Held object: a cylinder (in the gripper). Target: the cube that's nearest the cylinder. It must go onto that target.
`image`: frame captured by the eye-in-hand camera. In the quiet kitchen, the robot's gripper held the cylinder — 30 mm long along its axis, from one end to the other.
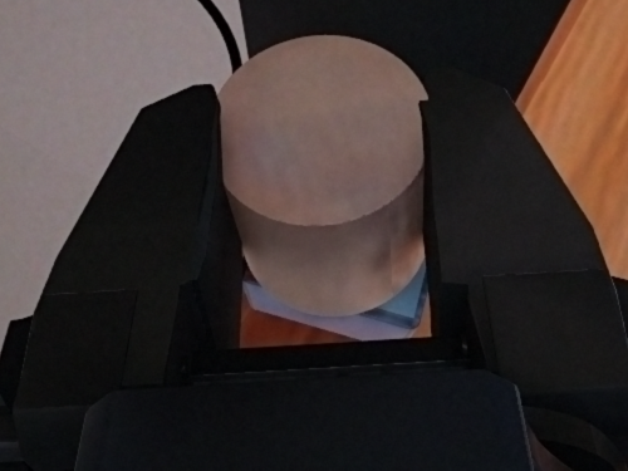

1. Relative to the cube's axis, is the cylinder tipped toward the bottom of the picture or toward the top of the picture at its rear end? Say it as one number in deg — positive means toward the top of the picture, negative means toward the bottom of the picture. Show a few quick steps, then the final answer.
Lower end at [335, 227]
20 mm back along its center line: [325, 161]
If it were straight, that would be at [338, 189]
The difference has a component of 29.2 px toward the top of the picture
At about 7.01 px/mm, that's 29.2 / 7.01 = 4.2 mm
Its rear end leans asin(4.2 / 20) = 12° that way, so its lower end points toward the bottom of the picture
Final answer: 12
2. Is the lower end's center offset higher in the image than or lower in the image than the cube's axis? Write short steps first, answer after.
Lower end at [335, 227], cube at [351, 215]
Gap along the axis ≈ 6.5 mm
Pushed straight on, it lands at [334, 237]
Its miss has a component of 22.8 px toward the bottom of the picture
Scale that way ≈ 5.99 px/mm
Offset = 22.8 / 5.99 = 3.8 mm
Final answer: lower
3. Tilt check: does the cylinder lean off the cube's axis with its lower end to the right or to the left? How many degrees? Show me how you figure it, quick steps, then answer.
Lower end at [335, 227]
20 mm back along its center line: [325, 161]
If it were straight, that would be at [338, 189]
The difference has a component of 13.1 px to the left
At about 7.34 px/mm, that's 13.1 / 7.34 = 1.8 mm
Its rear end leans asin(1.8 / 20) = 5° that way, so its lower end points to the right
Final answer: 5 degrees right
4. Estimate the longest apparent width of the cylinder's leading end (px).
188
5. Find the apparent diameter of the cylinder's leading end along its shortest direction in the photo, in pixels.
169
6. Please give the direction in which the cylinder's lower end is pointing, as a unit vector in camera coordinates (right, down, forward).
[0.06, 0.56, 0.83]
